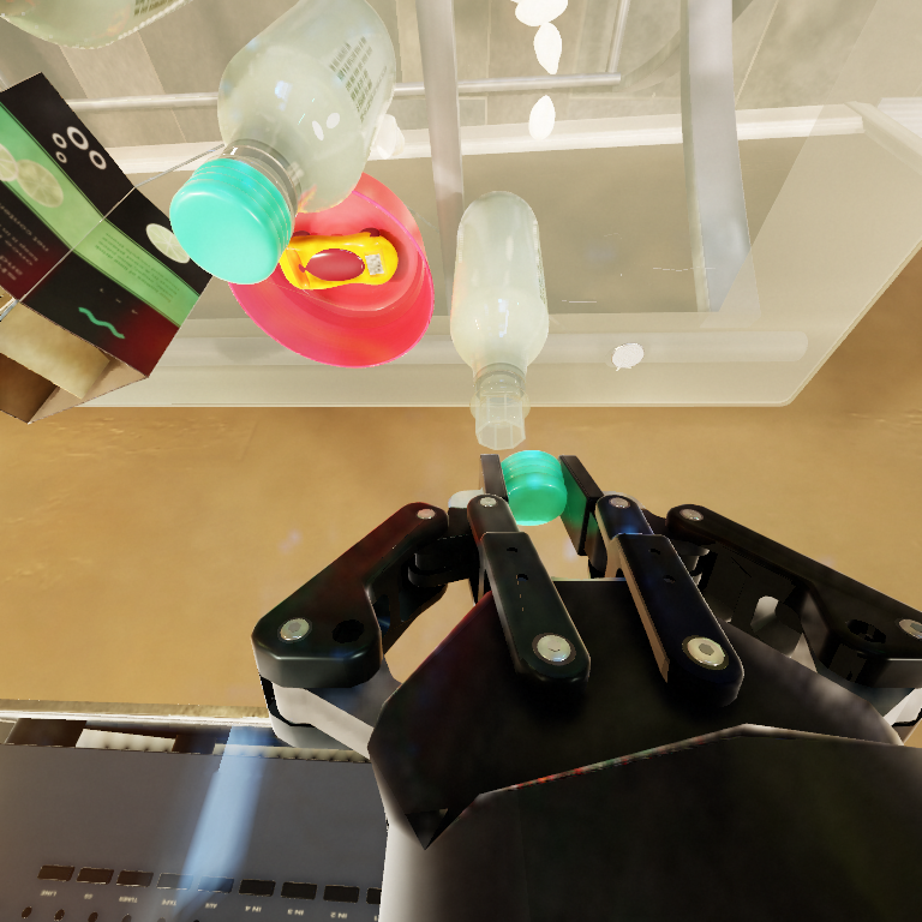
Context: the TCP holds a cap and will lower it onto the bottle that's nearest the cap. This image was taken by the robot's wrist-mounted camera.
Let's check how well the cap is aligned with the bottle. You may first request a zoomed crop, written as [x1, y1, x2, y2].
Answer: [430, 360, 620, 550]
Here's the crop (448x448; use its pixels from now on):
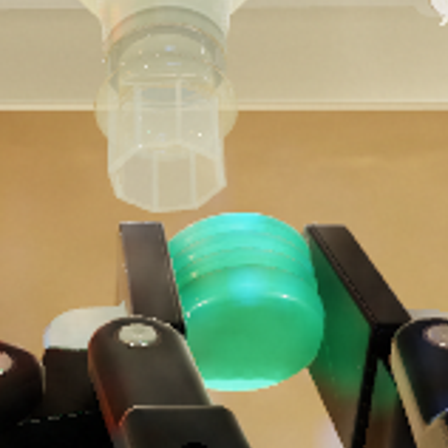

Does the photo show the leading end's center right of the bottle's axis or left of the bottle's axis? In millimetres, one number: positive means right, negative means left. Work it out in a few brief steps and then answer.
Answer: Leading end at (231, 265), bottle at (167, 177)
Gap along the axis ≈ 15.3 mm
Pushed straight on, it lands at (227, 192)
Its miss has a component of 59.5 px right
Scale that way ≈ 5.85 px/mm
Offset = 59.5 / 5.85 = 10.2 mm
Answer: 10.2

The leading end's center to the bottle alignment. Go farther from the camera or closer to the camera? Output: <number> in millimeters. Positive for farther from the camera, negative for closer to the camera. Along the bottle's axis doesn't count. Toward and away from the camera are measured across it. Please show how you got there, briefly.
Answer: Leading end at (231, 265), bottle at (167, 177)
Gap along the axis ≈ 15.3 mm
Pushed straight on, it lands at (227, 192)
Its miss has a component of 17.1 px farther from the camera
Scale that way ≈ 3.58 px/mm
Offset = 17.1 / 3.58 = 4.8 mm
Answer: -4.8

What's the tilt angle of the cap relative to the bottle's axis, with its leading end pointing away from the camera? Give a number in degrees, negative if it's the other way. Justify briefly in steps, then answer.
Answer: If it were straight, the cap would be seen about 57° from end-on
It's seen about 48° from end-on
Its tail end leans 57 - 48 = 9° closer to the camera, so its leading end points farther from the camera
Answer: 9

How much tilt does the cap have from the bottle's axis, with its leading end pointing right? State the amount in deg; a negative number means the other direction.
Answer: -5

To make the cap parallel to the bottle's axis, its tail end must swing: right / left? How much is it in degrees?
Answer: left, 5°
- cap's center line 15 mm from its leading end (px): (243, 336)
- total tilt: 10°
